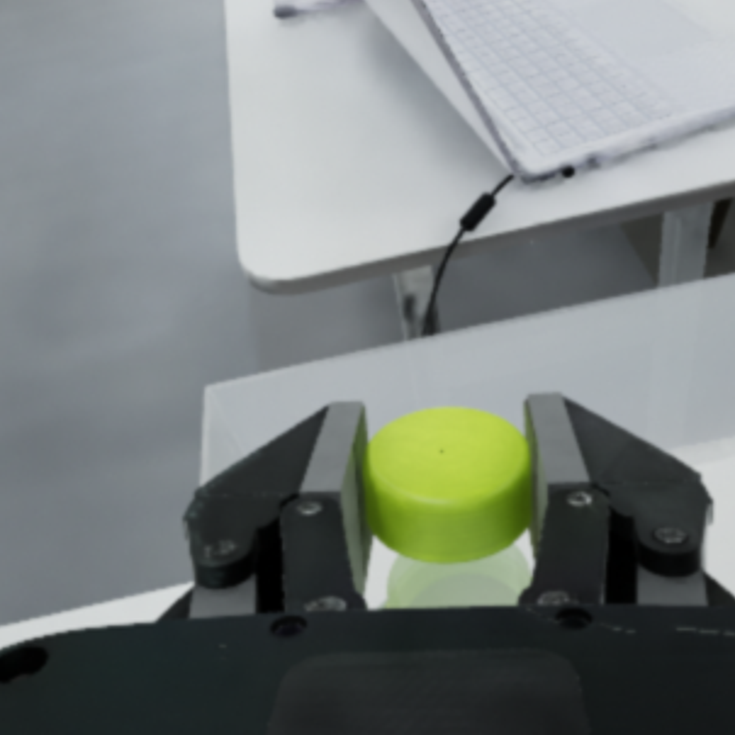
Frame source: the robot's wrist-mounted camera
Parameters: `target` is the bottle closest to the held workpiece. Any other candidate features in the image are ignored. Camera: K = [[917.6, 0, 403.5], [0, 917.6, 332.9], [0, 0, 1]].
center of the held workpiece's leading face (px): (449, 505)
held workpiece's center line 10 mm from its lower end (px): (446, 460)
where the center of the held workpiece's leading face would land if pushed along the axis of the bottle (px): (453, 530)
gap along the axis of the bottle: 7.6 mm
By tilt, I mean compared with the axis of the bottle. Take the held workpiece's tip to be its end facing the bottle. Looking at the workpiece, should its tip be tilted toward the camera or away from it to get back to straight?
away
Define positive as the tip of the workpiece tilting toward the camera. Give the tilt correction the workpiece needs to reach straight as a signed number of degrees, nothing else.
-15
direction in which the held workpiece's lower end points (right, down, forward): [0.07, 0.88, 0.47]
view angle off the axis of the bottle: 31°
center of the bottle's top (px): (459, 583)
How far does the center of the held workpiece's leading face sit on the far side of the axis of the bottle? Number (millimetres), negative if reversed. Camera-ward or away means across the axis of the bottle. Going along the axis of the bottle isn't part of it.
+11.3
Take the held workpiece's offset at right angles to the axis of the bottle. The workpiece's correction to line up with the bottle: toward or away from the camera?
Toward
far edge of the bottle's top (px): (449, 523)
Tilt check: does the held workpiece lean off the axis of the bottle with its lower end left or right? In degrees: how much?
left, 5°
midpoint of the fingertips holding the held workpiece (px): (448, 465)
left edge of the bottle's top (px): (386, 595)
